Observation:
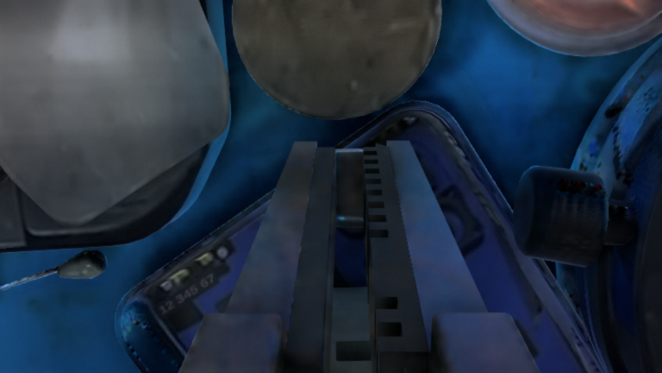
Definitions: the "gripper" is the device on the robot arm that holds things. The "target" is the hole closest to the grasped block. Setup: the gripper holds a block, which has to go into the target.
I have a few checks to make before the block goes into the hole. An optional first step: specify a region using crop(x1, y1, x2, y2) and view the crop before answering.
crop(190, 13, 550, 373)
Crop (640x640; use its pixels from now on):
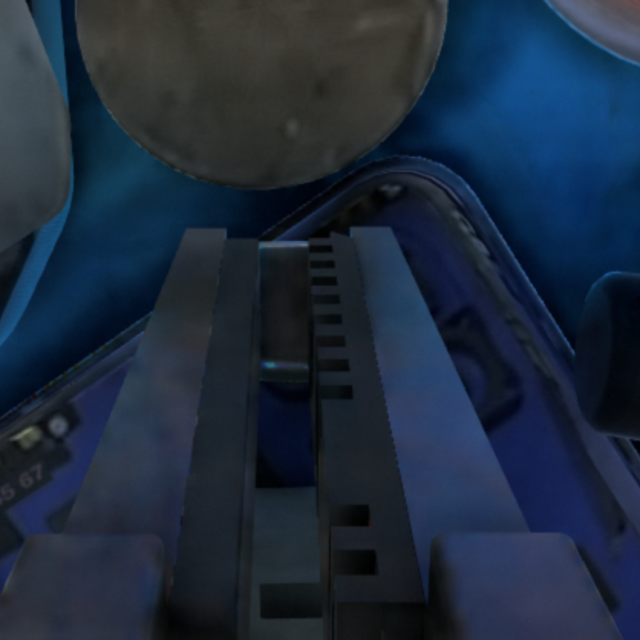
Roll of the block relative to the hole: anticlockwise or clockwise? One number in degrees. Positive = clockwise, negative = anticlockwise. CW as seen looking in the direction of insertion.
-7.9
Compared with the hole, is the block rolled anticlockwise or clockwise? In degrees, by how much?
7.9° anticlockwise
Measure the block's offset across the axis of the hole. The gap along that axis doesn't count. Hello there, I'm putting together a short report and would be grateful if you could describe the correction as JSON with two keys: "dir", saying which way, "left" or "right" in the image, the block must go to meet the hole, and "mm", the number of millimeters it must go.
{"dir": "right", "mm": 2.0}
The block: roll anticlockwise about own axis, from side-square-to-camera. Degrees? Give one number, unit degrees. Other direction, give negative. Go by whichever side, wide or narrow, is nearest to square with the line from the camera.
9.3
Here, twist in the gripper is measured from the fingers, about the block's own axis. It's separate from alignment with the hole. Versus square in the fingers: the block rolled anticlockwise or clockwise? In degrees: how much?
8.9° anticlockwise
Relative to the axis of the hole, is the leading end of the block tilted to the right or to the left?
Left
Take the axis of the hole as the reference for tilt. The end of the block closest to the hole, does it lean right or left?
It leans left.
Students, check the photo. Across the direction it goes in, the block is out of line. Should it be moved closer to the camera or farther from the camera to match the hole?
Closer
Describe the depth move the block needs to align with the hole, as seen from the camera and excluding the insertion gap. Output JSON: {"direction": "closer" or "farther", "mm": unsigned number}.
{"direction": "closer", "mm": 3.7}
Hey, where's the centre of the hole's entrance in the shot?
(316, 599)
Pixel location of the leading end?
(289, 379)
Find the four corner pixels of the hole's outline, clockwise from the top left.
(259, 583), (368, 581), (377, 616), (259, 619)
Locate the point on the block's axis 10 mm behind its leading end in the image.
(289, 271)
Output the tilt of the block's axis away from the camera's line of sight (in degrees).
76.5
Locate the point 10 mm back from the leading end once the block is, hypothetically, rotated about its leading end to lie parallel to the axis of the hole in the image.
(286, 271)
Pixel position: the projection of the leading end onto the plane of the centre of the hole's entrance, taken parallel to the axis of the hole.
(294, 583)
